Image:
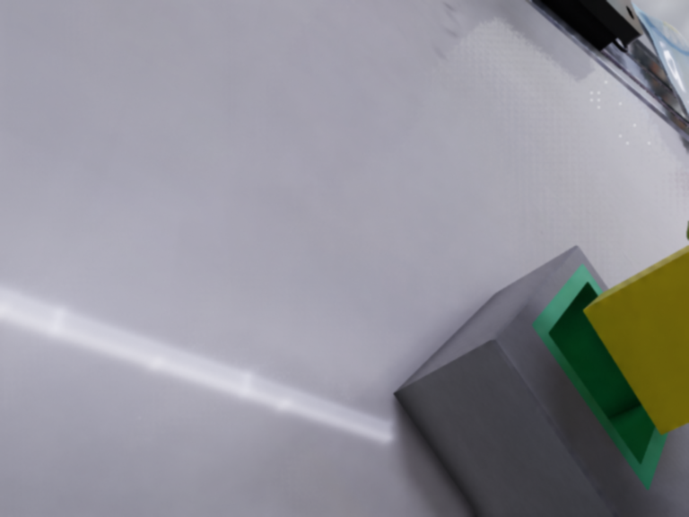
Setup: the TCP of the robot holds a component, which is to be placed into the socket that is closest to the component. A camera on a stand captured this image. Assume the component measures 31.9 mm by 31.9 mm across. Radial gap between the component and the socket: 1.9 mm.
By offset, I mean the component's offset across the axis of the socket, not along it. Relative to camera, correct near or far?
Near

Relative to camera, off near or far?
Far

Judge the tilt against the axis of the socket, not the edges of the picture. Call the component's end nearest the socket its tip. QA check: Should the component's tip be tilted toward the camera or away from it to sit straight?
The tip should be tilted 12° away from the camera.

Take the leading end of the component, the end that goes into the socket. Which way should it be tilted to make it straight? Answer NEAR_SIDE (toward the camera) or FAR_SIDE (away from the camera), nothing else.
FAR_SIDE

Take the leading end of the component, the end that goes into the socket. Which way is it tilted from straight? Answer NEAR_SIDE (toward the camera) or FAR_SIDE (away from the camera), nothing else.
NEAR_SIDE

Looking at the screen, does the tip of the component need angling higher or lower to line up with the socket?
Higher

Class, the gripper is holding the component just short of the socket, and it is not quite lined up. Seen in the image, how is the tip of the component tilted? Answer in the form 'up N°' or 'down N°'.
down 2°

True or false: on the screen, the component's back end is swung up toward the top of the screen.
True
